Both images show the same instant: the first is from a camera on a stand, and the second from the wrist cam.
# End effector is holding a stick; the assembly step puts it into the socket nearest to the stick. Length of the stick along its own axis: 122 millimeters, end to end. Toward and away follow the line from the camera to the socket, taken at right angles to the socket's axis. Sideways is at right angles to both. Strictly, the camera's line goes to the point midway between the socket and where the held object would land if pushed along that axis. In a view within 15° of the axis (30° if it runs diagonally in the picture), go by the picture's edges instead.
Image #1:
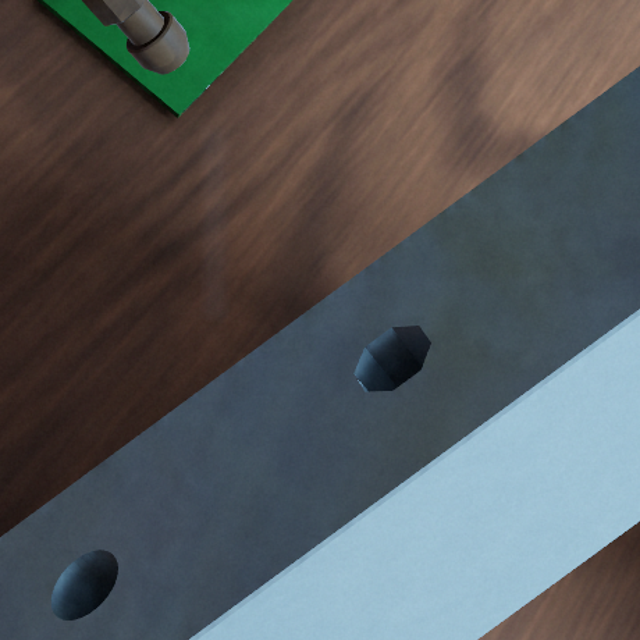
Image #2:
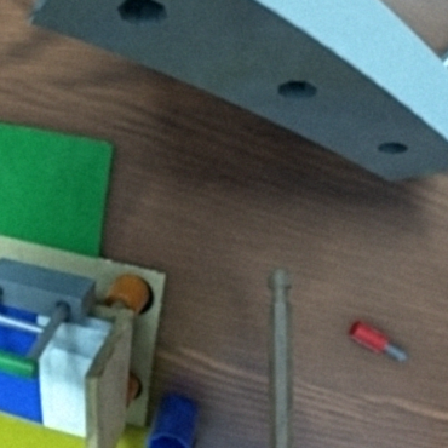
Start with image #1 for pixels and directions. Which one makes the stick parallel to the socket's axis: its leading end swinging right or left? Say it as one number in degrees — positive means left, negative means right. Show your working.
Leading end at (173, 60)
10 mm back along its center line: (130, 9)
If it were straight, that would be at (132, 7)
The difference has a component of 3.5 px left
At about 7.24 px/mm, that's 3.5 / 7.24 = 0.5 mm
Its rear end leans asin(0.5 / 10) = 3° that way, so its leading end points right
Answer: 3

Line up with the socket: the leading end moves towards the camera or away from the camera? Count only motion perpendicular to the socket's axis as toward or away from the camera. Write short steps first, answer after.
Image #1: leading end at (173, 60), socket at (392, 358)
Image #2: leading end at (279, 269), socket at (297, 90)
Let g be the gap along the axis, d the offset away from image #1's camera, and s the offset to the right in image #1
s ≈ 1.9 mm
In image #1 it looks 52.6 mm out along the axis: 0.77 g + 0.63 d = 52.6
In image #2 it looks -3.0 mm across the axis (right is positive): -0.69 d - 0.72 s = -3.0
Solving: g = 66.4 mm, d = 2.4 mm
Answer: towards

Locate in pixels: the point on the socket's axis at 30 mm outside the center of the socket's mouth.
(300, 242)

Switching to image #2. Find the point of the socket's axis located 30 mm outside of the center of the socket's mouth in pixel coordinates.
(293, 166)

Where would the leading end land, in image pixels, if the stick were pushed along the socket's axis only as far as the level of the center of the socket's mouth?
(289, 90)

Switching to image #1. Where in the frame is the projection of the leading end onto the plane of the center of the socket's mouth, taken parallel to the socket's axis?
(395, 344)
